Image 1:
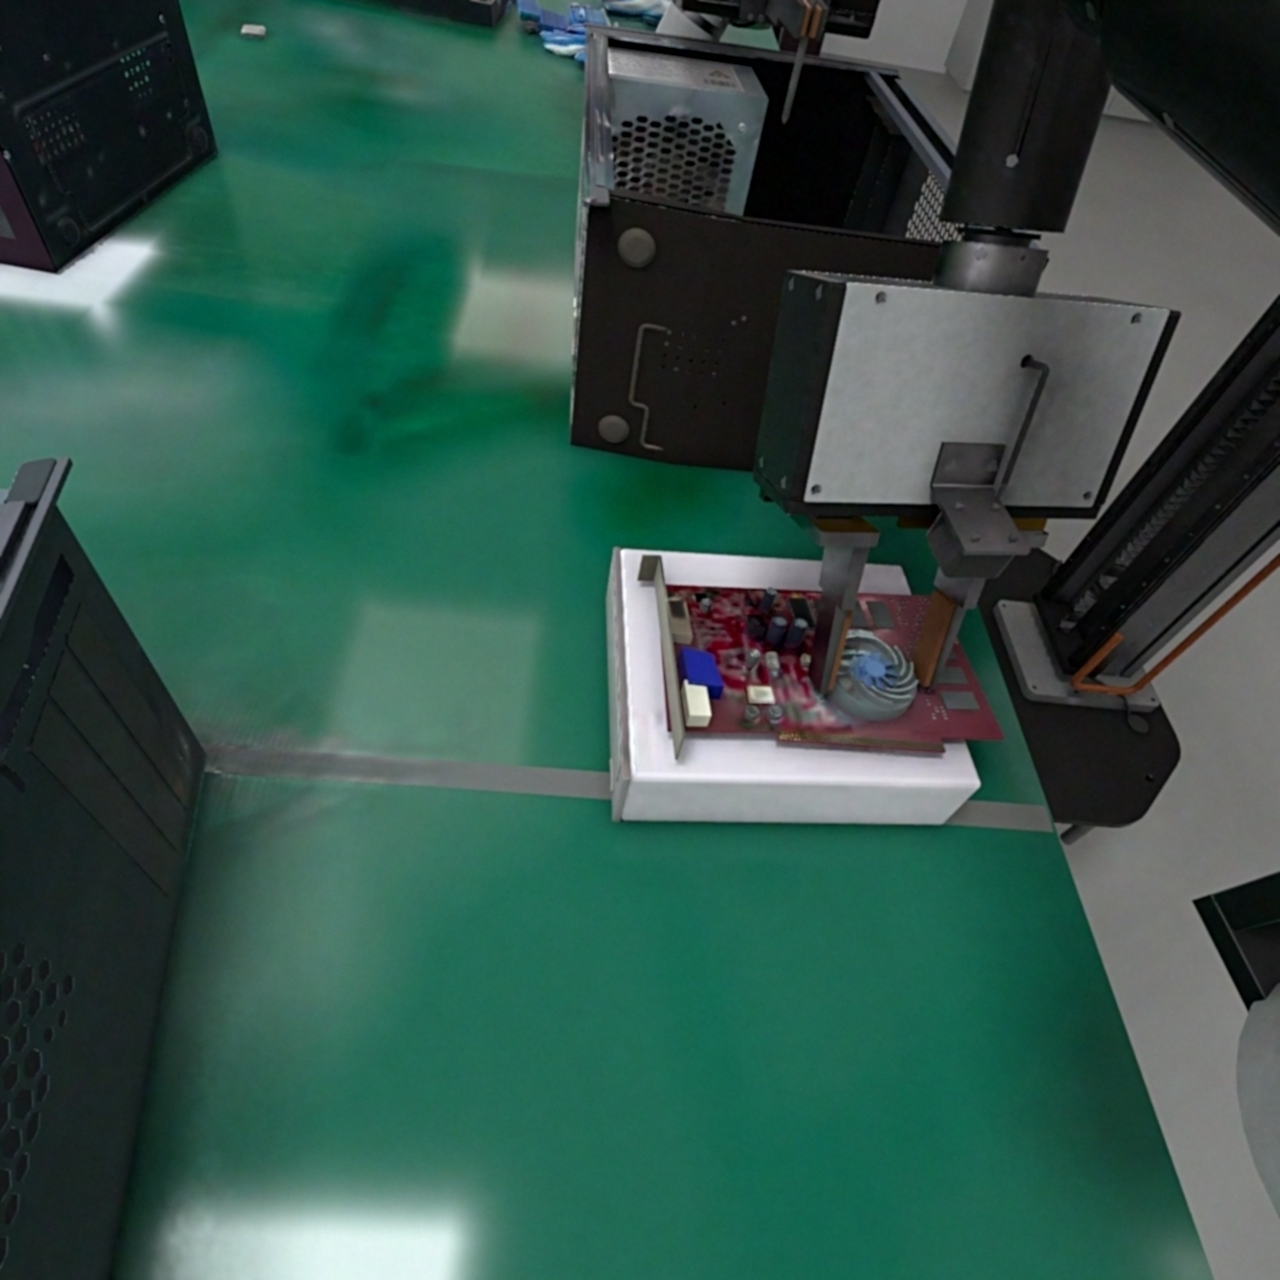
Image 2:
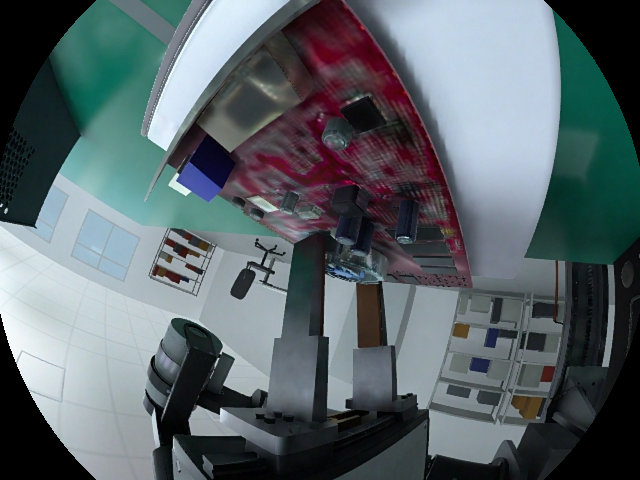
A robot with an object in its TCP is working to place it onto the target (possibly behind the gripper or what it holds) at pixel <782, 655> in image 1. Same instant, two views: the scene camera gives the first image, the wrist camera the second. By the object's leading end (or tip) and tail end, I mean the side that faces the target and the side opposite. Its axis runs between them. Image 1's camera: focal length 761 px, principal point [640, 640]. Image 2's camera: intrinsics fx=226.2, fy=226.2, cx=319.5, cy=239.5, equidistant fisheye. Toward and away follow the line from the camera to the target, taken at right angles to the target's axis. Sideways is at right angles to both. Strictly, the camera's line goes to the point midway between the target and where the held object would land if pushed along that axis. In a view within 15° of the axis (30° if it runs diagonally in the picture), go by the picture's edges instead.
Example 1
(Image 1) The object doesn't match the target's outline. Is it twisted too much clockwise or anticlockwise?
anticlockwise
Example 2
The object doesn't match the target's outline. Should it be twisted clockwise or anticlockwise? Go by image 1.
clockwise
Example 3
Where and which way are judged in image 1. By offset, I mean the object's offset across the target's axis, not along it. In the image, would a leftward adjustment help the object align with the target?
Yes
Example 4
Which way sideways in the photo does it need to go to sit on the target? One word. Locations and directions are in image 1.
left
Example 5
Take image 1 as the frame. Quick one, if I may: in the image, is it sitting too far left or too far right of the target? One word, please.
right
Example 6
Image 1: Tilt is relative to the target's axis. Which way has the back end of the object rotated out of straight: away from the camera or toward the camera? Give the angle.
Away from the camera, 2°
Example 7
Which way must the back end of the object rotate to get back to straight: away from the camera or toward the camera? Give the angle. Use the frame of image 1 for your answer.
Toward the camera, 2°
